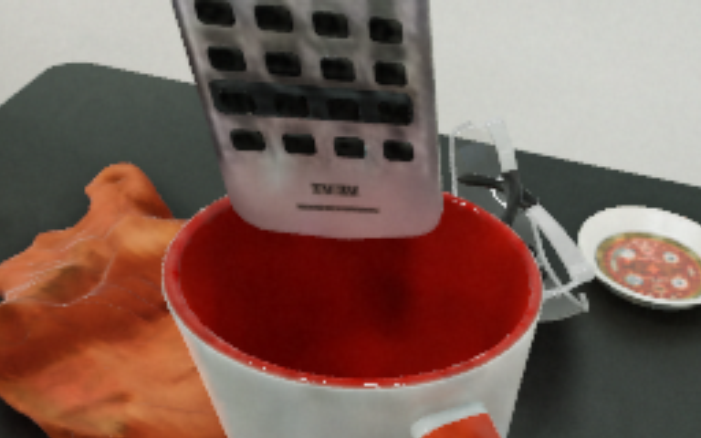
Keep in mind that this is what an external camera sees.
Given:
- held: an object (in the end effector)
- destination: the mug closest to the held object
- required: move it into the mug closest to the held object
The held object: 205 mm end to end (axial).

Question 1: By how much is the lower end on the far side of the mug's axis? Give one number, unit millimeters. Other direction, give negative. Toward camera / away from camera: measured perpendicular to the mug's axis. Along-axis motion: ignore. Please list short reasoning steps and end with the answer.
Lower end at (348, 226), mug at (368, 264)
Gap along the axis ≈ 5.6 mm
Pushed straight in, it lands at (350, 244)
Its miss has a component of 19.8 px to the far side
Scale that way ≈ 2.29 px/mm
Offset = 19.8 / 2.29 = 8.6 mm
=> +8.6
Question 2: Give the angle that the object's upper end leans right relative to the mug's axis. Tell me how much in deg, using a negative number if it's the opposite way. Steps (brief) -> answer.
Lower end at (348, 226)
50 mm back along its center line: (312, 18)
If it were straight, that would be at (333, 20)
The difference has a component of 20.7 px left
At about 5.32 px/mm, that's 20.7 / 5.32 = 3.9 mm
Its upper end leans asin(3.9 / 50) = 4° that way, so its lower end points right
=> -4
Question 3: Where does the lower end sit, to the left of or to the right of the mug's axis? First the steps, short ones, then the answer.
Lower end at (348, 226), mug at (368, 264)
Gap along the axis ≈ 5.6 mm
Pushed straight in, it lands at (350, 244)
Its miss has a component of 16.4 px left
Scale that way ≈ 4.18 px/mm
Offset = 16.4 / 4.18 = 3.9 mm
=> left
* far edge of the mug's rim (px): (361, 177)
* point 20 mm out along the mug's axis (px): (364, 195)
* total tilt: 4°
